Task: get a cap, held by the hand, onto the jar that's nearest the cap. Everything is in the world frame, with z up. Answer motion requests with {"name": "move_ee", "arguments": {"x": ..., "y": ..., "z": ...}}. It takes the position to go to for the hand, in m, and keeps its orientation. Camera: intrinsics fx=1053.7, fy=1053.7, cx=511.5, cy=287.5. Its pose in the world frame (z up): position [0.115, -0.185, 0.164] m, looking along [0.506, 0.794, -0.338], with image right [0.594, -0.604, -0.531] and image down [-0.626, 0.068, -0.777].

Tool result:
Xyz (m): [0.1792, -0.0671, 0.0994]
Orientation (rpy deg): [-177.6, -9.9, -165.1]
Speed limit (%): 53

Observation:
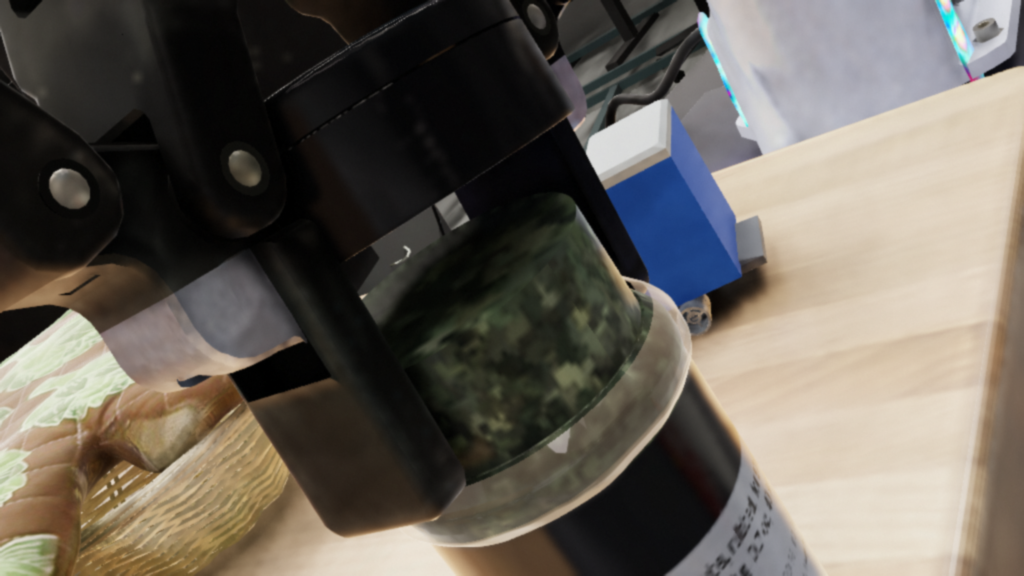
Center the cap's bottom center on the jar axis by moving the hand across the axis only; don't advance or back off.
{"name": "move_ee", "arguments": {"x": 0.1756, "y": -0.0677, "z": 0.0994}}
